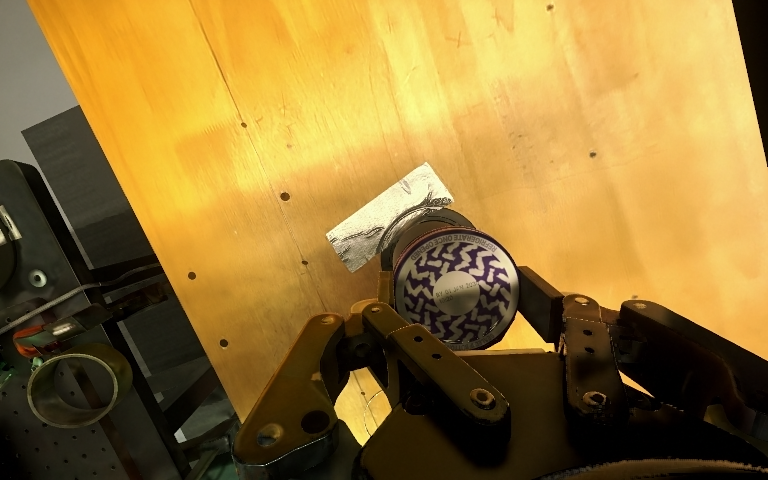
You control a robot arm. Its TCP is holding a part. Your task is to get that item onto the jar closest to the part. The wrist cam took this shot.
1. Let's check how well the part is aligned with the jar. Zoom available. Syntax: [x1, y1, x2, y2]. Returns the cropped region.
[310, 200, 580, 470]
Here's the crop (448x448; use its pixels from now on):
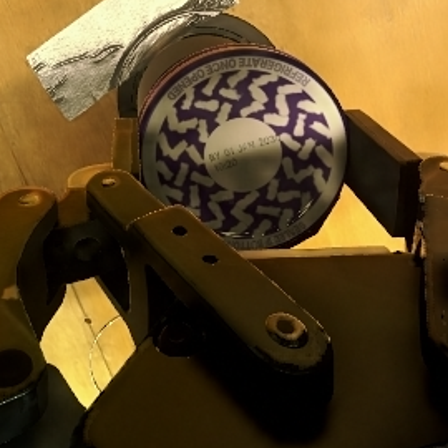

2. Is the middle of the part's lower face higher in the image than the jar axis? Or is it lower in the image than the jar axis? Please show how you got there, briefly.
Leading end at (237,146), jar at (256,178)
Gap along the axis ≈ 13.9 mm
Pushed straight on, it lands at (229,134)
Its miss has a component of 44.2 px up in the image
Scale that way ≈ 2.73 px/mm
Offset = 44.2 / 2.73 = 16.2 mm
Answer: Higher

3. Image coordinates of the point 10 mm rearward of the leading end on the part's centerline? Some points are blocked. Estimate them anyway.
(244,157)

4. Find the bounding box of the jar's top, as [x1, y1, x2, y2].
[172, 96, 341, 256]

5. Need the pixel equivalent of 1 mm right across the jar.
2.8

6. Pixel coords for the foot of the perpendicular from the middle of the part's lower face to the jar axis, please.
(266,194)
